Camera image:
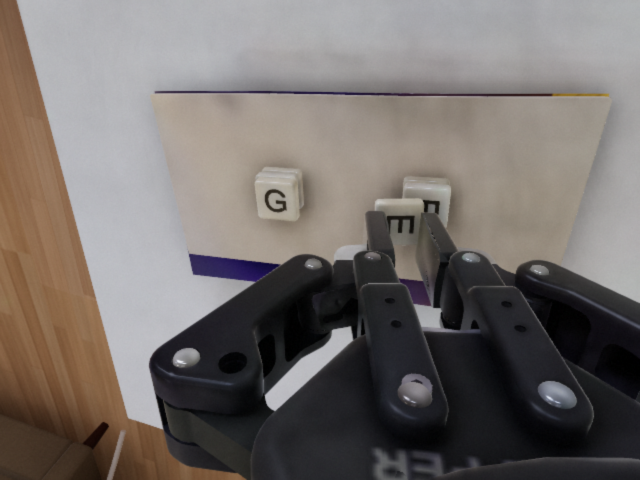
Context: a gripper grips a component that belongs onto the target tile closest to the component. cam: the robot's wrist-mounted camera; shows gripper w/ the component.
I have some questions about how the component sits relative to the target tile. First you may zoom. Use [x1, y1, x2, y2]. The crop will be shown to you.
[320, 140, 470, 290]
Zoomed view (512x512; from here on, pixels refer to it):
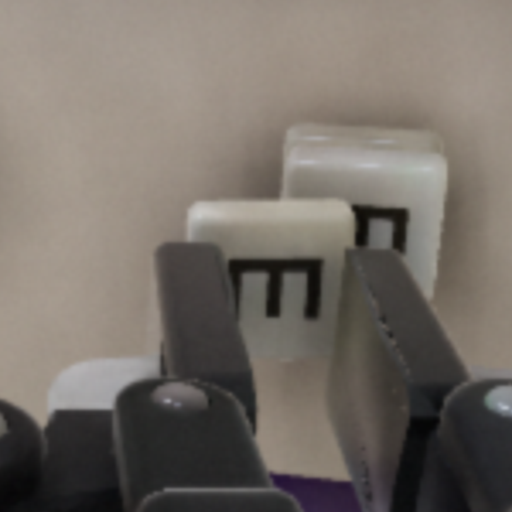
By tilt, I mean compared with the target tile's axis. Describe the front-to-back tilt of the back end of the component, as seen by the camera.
Leaning toward the camera
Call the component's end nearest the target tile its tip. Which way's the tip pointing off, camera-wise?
Away from the camera.
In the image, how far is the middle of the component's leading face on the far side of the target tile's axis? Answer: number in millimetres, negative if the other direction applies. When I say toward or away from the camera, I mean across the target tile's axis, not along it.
2.4
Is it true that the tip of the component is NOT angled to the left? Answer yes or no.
no
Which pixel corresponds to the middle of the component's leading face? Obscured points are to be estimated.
x=264, y=273
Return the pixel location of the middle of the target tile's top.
x=359, y=234
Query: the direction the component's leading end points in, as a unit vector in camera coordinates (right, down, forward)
[0.04, -0.44, 0.90]
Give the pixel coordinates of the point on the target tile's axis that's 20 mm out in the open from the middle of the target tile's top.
x=349, y=311
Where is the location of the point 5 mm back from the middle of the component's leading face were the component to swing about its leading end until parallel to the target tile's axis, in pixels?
x=260, y=292
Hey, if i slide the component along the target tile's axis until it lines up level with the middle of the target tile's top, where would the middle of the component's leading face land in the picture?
x=273, y=237
